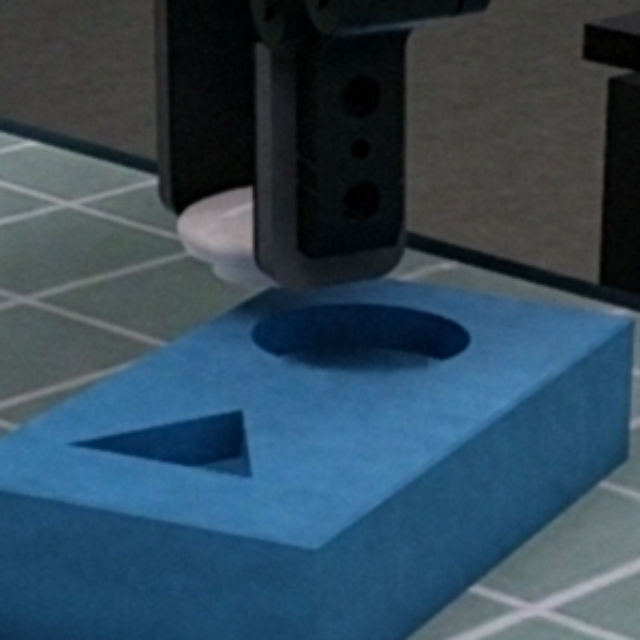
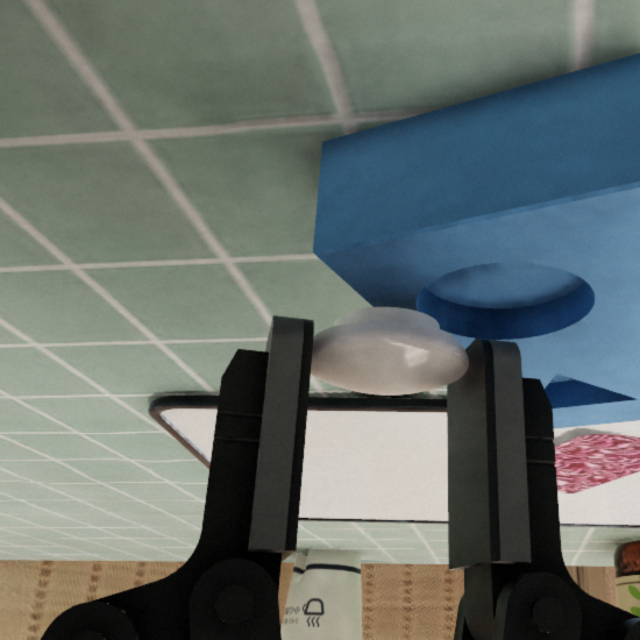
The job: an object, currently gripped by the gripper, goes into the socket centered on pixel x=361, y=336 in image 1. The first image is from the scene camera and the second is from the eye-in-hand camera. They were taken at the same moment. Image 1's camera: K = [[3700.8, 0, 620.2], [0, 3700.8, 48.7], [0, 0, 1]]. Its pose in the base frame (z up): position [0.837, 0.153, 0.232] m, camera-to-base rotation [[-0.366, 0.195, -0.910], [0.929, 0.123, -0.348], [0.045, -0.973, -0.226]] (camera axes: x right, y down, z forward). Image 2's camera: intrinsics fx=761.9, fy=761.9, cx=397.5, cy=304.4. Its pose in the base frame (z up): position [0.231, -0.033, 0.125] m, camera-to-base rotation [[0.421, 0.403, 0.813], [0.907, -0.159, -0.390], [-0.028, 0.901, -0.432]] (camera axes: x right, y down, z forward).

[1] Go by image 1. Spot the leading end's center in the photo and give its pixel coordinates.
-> (275, 266)
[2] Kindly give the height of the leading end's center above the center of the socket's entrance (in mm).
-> 5.4 mm
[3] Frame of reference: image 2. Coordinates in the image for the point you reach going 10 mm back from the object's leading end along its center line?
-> (385, 379)
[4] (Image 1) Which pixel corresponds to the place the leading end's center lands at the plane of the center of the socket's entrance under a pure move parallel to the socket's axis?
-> (274, 300)
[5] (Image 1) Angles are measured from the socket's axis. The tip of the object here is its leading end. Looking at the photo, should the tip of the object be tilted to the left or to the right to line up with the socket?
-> To the left.
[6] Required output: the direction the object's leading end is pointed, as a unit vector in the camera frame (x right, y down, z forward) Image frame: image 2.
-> [0.02, -0.92, 0.38]
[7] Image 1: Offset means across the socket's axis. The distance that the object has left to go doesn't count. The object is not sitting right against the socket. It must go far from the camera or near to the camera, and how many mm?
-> Near to the camera, by 17.2 mm.
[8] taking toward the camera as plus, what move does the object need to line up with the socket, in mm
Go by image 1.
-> +17.2 mm
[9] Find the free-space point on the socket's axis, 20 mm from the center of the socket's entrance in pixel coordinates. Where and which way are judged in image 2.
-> (508, 408)
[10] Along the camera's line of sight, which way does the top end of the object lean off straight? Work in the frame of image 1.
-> Toward the camera
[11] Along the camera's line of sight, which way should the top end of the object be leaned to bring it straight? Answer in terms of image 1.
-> Away from the camera
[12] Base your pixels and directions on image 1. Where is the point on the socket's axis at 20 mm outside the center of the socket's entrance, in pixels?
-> (365, 207)
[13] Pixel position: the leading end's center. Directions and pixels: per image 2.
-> (387, 326)
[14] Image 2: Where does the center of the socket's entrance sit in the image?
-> (504, 305)
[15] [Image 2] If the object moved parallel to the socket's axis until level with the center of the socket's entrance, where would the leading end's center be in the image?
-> (388, 300)
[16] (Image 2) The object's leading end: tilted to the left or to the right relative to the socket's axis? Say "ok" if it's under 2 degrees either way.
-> ok
